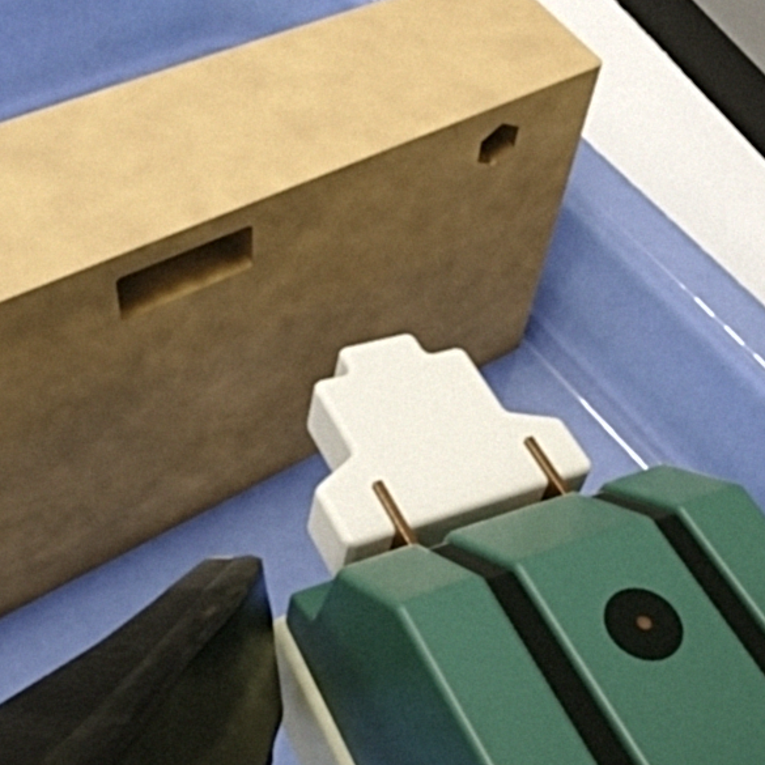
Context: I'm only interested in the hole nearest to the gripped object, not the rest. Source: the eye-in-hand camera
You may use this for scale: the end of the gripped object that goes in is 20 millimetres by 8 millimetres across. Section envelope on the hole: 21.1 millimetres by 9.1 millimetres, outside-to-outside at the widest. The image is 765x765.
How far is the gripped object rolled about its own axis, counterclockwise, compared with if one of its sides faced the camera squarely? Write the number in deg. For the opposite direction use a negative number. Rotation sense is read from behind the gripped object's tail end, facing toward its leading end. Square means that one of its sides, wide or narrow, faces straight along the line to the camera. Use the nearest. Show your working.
Across its leading end, its midline runs from [332, 370] to [405, 353]
Square to the camera, that would run from [334, 383] to [404, 340]
So it's rolled about 30° clockwise
Final answer: -30

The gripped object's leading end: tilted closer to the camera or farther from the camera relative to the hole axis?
Farther

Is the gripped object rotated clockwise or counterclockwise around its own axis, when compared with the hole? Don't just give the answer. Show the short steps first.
Across its leading end, its midline runs from [332, 370] to [405, 353]
Matched to the hole, that would run from [332, 374] to [406, 349]
So it's rolled about 8° clockwise
Final answer: Clockwise

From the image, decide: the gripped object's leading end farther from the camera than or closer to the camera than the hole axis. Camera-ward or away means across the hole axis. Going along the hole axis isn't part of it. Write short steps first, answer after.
Leading end at [370, 361], hole at [187, 272]
Gap along the axis ≈ 35.2 mm
Pushed straight in, it lands at [221, 180]
Its miss has a component of 53.5 px closer to the camera
Scale that way ≈ 4.51 px/mm
Offset = 53.5 / 4.51 = 11.9 mm
Final answer: Closer

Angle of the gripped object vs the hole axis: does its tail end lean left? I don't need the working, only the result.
Yes

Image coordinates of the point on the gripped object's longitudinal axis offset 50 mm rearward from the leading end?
[584, 707]

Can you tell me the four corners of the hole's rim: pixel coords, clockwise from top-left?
[115, 279], [252, 224], [252, 266], [121, 321]

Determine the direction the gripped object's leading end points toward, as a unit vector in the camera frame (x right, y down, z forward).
[-0.49, -0.71, 0.51]

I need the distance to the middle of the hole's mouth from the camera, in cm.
17.7 cm

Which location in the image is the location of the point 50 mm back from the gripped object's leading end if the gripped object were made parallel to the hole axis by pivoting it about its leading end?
[635, 686]

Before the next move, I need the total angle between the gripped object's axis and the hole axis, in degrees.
10°
